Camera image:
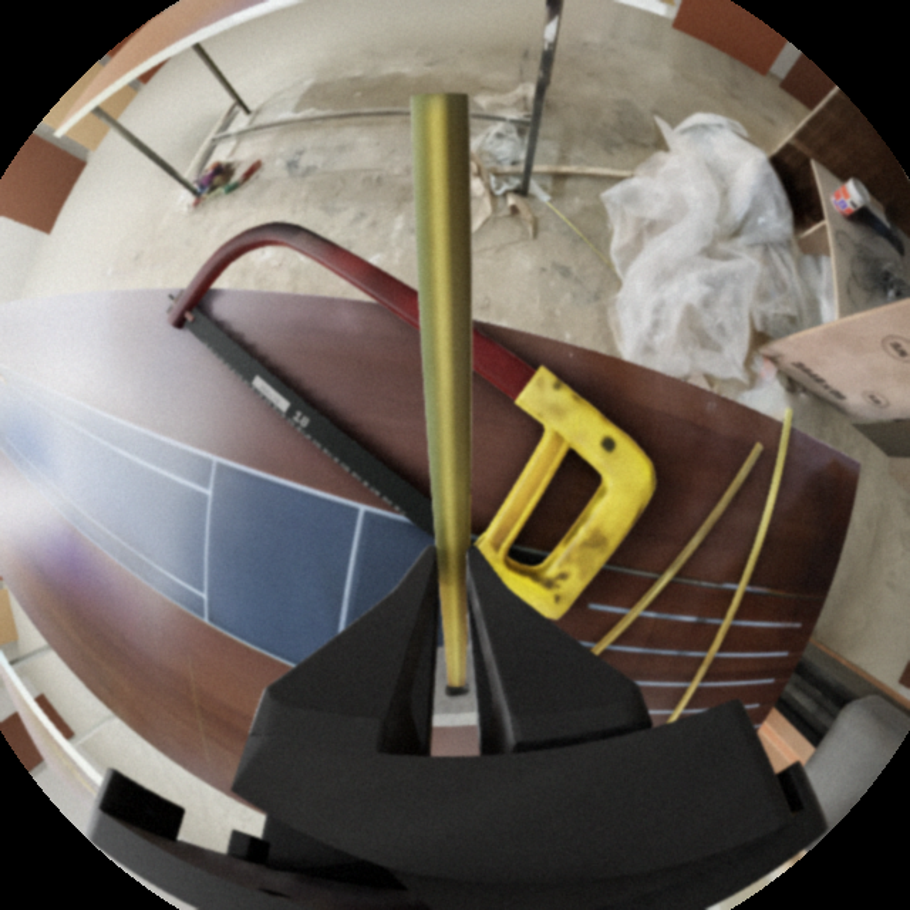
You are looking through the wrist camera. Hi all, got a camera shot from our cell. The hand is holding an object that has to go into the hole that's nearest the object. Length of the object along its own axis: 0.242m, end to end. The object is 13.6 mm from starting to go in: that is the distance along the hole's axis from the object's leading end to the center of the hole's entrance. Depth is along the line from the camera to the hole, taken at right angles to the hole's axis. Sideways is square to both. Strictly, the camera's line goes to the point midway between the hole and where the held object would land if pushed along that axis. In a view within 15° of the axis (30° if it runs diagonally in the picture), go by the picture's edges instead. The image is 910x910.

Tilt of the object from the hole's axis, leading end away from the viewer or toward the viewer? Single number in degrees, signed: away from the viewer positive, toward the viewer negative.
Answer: 15.2
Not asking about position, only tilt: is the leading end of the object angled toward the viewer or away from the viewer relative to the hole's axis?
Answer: away
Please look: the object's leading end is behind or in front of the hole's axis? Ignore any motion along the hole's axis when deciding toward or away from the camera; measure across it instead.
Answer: in front
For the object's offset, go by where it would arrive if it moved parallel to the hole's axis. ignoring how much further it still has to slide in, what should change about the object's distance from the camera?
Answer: make it farther
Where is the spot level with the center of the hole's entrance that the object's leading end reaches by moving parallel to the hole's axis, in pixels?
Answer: [461, 692]
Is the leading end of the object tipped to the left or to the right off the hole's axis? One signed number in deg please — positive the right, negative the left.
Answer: -6.9
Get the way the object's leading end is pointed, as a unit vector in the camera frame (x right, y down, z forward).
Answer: [0.01, 0.80, 0.59]
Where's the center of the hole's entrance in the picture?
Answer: [457, 689]
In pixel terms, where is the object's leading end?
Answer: [456, 683]
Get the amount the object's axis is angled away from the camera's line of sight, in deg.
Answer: 18.0
